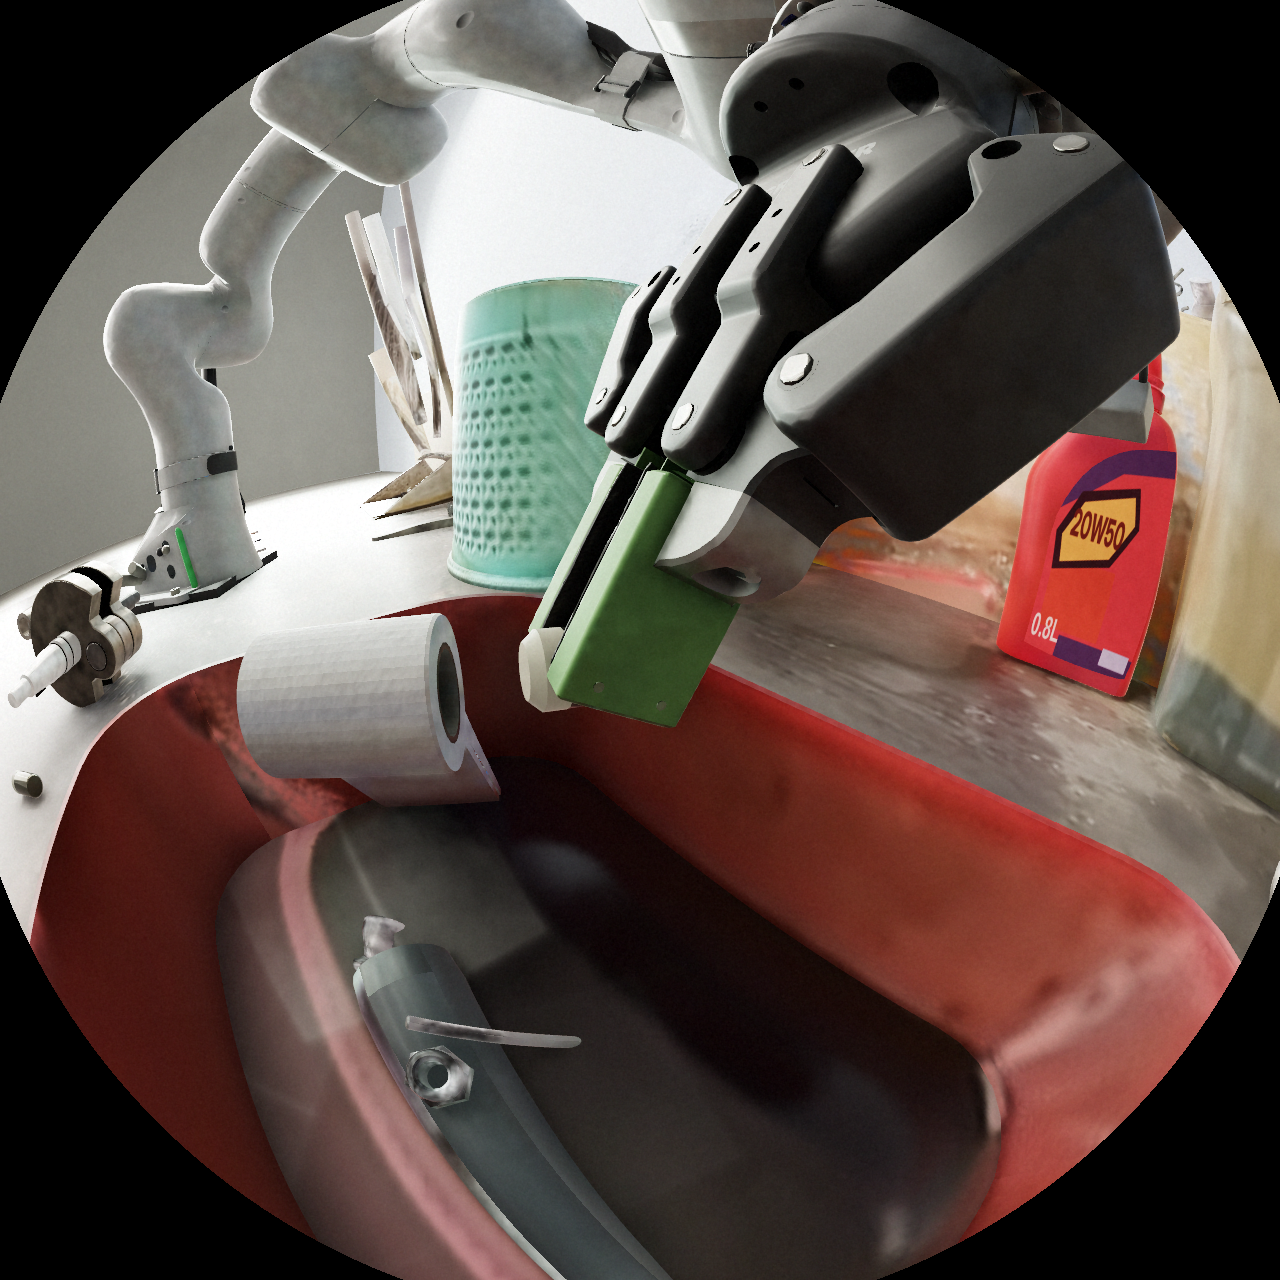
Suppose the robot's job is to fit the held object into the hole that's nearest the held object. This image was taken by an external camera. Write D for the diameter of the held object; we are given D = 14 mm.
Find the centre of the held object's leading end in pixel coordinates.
[524, 671]
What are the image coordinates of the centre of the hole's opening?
[449, 692]
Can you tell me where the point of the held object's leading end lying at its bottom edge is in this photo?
[528, 709]
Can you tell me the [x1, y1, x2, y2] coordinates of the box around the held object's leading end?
[517, 634, 532, 709]
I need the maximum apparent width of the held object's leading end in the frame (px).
75 px
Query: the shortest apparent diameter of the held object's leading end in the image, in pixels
13 px
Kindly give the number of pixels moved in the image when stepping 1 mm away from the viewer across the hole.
1.3
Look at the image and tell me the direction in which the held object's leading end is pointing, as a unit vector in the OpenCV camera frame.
[-0.91, 0.08, -0.41]
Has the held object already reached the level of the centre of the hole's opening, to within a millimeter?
no
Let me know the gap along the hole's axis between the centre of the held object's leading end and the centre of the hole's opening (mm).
13.1 mm
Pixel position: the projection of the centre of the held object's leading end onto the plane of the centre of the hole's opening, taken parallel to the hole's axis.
[448, 678]
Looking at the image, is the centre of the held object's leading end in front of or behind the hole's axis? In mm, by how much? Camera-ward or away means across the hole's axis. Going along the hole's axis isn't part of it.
behind, 0.5 mm
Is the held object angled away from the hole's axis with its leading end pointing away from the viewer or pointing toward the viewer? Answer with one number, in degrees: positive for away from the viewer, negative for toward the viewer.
-13
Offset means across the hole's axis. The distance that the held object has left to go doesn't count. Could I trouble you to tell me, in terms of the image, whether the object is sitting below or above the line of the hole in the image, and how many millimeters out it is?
Above, 2.4 mm
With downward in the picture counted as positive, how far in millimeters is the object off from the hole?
-2.4 mm
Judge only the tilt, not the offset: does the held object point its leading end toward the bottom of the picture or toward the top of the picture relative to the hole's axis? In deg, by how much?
down, 1 deg
